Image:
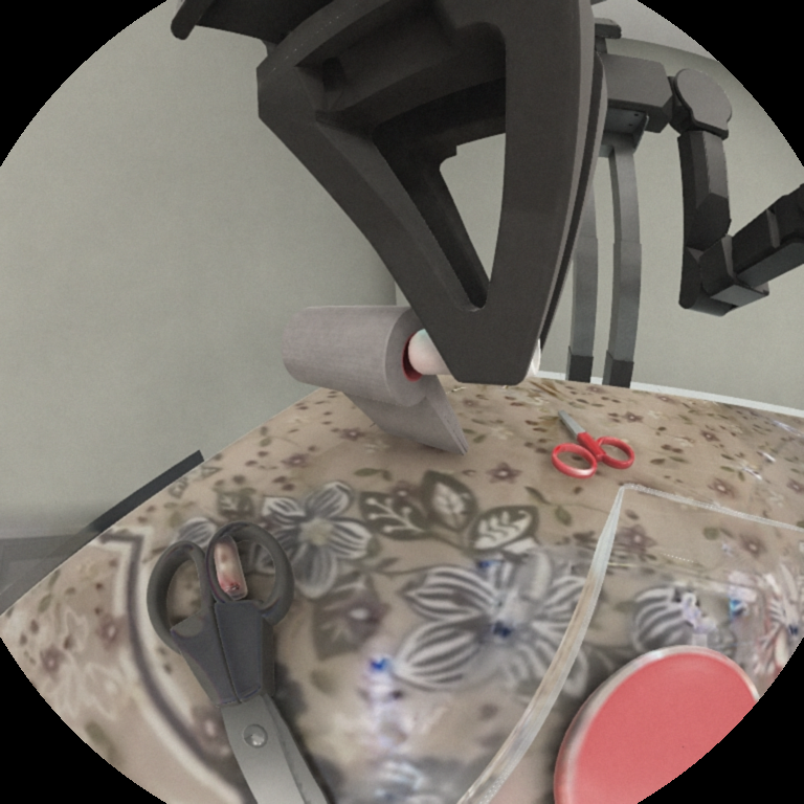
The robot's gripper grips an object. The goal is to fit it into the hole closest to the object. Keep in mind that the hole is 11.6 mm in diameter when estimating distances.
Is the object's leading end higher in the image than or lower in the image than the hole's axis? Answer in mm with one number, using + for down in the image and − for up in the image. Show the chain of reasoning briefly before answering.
Leading end at (419, 352), hole at (416, 356)
Gap along the axis ≈ 2.4 mm
Pushed straight in, it lands at (411, 351)
Its miss has a component of 5.2 px up in the image
Scale that way ≈ 4.0 px/mm
Offset = 5.2 / 4.0 = 1.3 mm
So: -1.3

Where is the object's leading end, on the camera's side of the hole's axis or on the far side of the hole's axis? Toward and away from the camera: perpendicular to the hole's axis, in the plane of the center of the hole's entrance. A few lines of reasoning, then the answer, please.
Leading end at (419, 352), hole at (416, 356)
Gap along the axis ≈ 2.4 mm
Pushed straight in, it lands at (411, 351)
Its miss has a component of 5.8 px towards the camera
Scale that way ≈ 2.16 px/mm
Offset = 5.8 / 2.16 = 2.7 mm
So: camera's side

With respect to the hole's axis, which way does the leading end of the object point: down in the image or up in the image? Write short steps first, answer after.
Leading end at (419, 352)
20 mm back along its center line: (498, 351)
If it were straight, that would be at (498, 362)
The difference has a component of 10.7 px up in the image
At about 4.7 px/mm, that's 10.7 / 4.7 = 2.3 mm
Its rear end leans asin(2.3 / 20) = 7° that way, so its leading end points down in the image
So: down

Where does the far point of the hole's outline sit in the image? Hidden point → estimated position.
(427, 358)

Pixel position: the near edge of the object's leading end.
(406, 350)

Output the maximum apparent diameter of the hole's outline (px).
46 px

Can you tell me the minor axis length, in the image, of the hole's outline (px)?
24 px

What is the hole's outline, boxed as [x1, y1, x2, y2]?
[403, 334, 427, 379]

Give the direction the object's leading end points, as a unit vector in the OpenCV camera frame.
[-0.80, -0.07, 0.59]

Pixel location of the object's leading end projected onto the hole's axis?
(424, 358)
